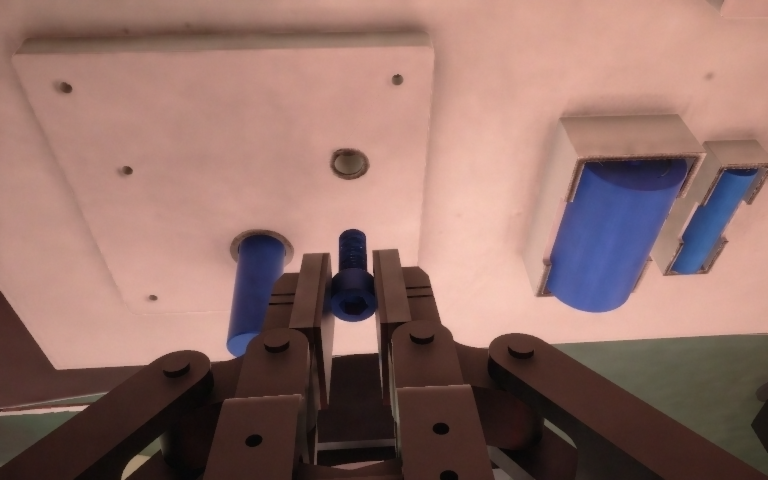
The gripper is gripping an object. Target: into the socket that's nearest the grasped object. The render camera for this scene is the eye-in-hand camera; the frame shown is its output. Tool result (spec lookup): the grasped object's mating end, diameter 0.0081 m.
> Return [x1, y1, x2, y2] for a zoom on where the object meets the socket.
[240, 120, 510, 390]
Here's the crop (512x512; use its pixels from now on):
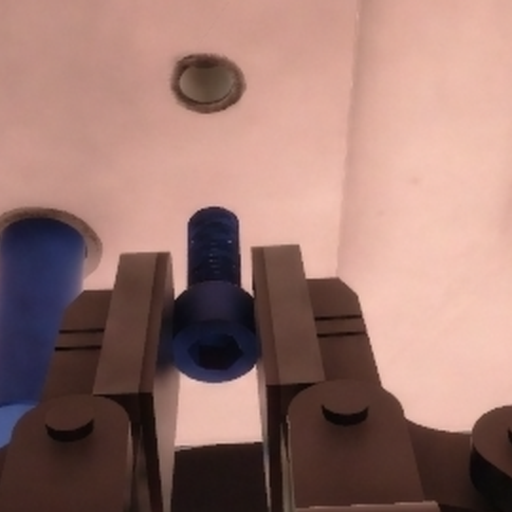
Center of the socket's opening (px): (206, 84)
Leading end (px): (213, 224)
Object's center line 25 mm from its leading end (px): (215, 337)
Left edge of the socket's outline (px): (179, 85)
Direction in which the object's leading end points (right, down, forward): [-0.05, -0.63, 0.78]
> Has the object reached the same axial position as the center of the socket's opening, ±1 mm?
No
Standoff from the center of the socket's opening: 2.33 cm
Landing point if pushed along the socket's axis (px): (208, 127)
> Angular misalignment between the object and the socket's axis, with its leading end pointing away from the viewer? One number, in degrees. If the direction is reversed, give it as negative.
7
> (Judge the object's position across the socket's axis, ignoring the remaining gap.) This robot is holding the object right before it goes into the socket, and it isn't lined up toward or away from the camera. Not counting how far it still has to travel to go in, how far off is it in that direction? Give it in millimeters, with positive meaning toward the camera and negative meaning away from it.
-9.5 mm
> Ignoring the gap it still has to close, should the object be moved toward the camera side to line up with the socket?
Yes
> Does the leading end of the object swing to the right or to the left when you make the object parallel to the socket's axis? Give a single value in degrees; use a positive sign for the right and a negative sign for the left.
-1
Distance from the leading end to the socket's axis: 0.95 cm
